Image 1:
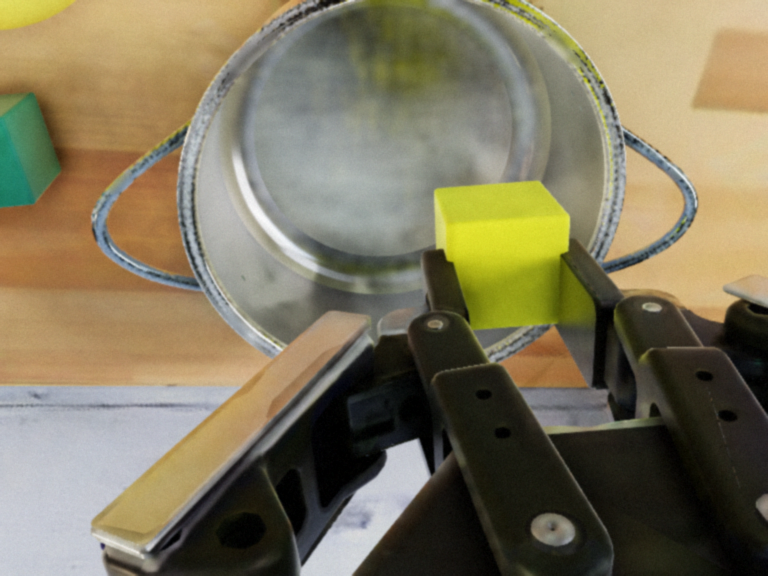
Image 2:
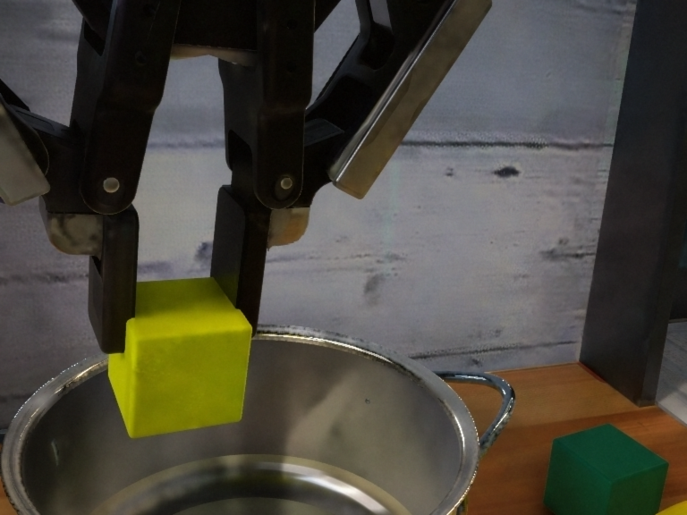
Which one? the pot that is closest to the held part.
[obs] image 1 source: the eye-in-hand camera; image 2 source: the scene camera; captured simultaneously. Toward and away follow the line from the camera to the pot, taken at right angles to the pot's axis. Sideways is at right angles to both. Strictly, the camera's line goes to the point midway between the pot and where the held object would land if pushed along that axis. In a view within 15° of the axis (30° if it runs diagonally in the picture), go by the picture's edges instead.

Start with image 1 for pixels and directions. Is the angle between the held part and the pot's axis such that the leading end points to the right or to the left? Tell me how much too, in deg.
1° right
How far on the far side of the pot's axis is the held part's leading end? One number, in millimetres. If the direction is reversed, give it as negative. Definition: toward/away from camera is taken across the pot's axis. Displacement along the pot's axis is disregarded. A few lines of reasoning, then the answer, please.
Image 1: leading end at (486, 233), pot at (406, 216)
Image 2: leading end at (173, 398), pot at (249, 423)
Let g be the gap along the axis, d the offset away from image 1's camera, and s the offset to the right in image 1
s ≈ 19.5 mm
In image 1 it looks 11.1 mm out along the axis: 0.46 g + 0.88 d - 0.1 s = 11.1
In image 2 it looks 7.0 mm out along the axis: 0.85 g + 0.41 d - 0.33 s = 7.0
Solving: g = 11.6 mm, d = 8.8 mm
Answer: 8.8
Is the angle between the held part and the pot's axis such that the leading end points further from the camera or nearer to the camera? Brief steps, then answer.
Leading end at (486, 233)
20 mm back along its center line: (500, 261)
If it were straight, that would be at (505, 269)
The difference has a component of 8.6 px nearer to the camera
At about 3.23 px/mm, that's 8.6 / 3.23 = 2.7 mm
Its tail end leans asin(2.7 / 20) = 8° that way, so its leading end points further from the camera
Answer: Further
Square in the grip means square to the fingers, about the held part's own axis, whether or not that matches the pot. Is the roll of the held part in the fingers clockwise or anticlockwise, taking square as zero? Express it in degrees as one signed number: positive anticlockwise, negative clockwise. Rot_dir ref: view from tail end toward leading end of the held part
0
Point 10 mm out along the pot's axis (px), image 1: (411, 232)
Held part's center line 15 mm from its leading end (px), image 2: (176, 351)
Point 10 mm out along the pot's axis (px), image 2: (249, 392)
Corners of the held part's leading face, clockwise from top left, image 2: (107, 376), (209, 363), (242, 422), (129, 441)
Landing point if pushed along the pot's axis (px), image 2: (174, 436)
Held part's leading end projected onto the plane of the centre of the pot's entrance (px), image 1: (477, 215)
